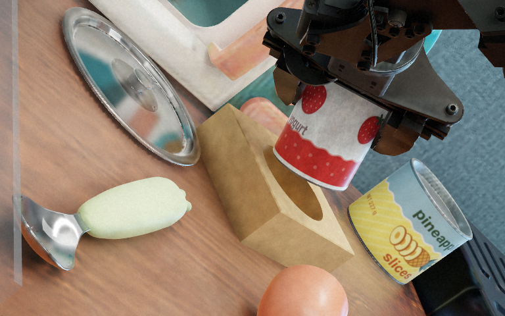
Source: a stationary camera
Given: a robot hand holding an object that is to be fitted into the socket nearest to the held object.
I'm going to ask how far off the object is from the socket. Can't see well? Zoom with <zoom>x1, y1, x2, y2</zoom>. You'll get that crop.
<zoom>200, 60, 390, 250</zoom>
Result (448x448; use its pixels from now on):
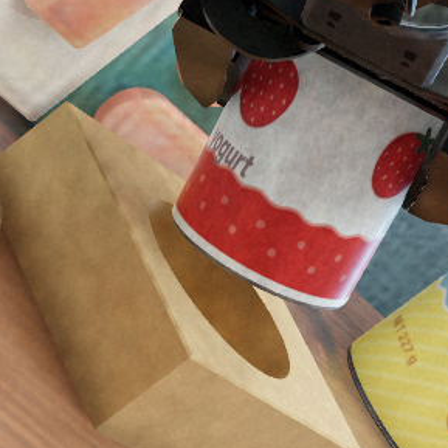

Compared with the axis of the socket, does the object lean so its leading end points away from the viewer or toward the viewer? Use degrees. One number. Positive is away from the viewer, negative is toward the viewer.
3

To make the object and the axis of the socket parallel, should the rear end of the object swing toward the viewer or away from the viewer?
away
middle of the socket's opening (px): (220, 288)
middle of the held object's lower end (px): (257, 258)
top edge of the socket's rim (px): (153, 200)
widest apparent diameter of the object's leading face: 196 px
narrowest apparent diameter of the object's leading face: 53 px
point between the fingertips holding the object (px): (337, 111)
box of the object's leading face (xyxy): [169, 206, 344, 311]
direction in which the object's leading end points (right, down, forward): [-0.45, 0.85, 0.29]
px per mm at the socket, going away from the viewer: 1.2
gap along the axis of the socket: 11.4 mm
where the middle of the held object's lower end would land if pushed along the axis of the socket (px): (218, 287)
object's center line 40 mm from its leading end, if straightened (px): (398, 151)
